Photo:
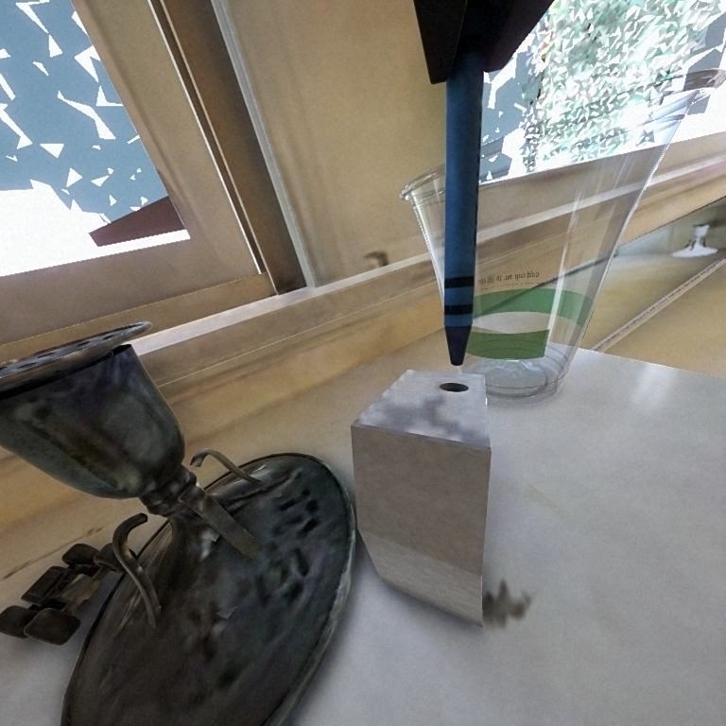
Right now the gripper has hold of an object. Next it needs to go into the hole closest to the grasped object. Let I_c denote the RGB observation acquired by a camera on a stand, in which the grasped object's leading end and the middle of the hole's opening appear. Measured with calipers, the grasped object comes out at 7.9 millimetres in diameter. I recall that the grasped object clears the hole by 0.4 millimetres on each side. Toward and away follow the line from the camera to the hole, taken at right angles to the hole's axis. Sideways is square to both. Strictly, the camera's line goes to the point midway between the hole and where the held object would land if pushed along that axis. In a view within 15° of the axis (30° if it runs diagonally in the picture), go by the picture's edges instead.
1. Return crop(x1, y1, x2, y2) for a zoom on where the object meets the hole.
crop(370, 270, 520, 420)
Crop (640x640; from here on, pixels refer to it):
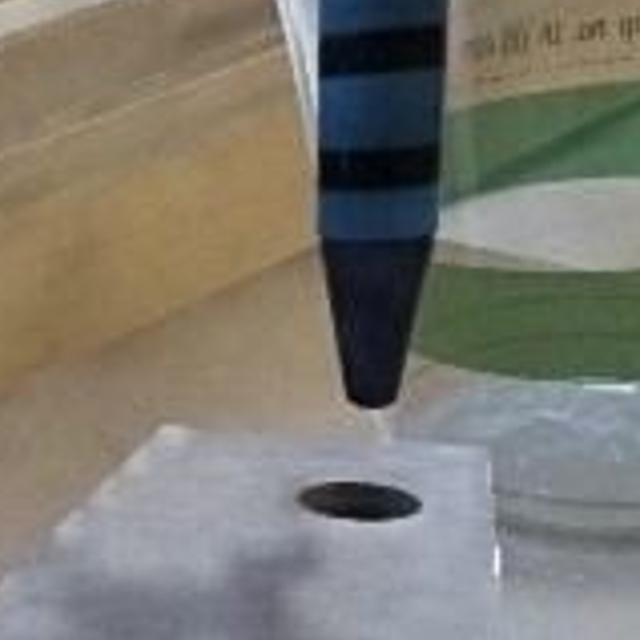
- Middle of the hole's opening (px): (357, 500)
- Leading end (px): (371, 403)
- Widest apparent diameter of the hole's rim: 127 px
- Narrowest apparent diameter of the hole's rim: 38 px
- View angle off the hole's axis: 71 deg
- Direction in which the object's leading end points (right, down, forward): [0.09, 0.95, 0.29]
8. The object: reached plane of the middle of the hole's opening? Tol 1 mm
No
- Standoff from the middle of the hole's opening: 0.0072 m
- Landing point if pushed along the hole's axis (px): (367, 497)
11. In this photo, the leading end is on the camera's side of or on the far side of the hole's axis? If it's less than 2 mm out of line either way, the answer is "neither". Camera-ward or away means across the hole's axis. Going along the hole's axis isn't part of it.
neither
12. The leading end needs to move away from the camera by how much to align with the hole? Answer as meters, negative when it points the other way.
-0.0008
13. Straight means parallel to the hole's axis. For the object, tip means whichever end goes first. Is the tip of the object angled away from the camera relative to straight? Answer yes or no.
yes
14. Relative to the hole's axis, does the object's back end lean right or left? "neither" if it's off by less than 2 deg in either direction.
neither
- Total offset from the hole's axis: 0.0010 m
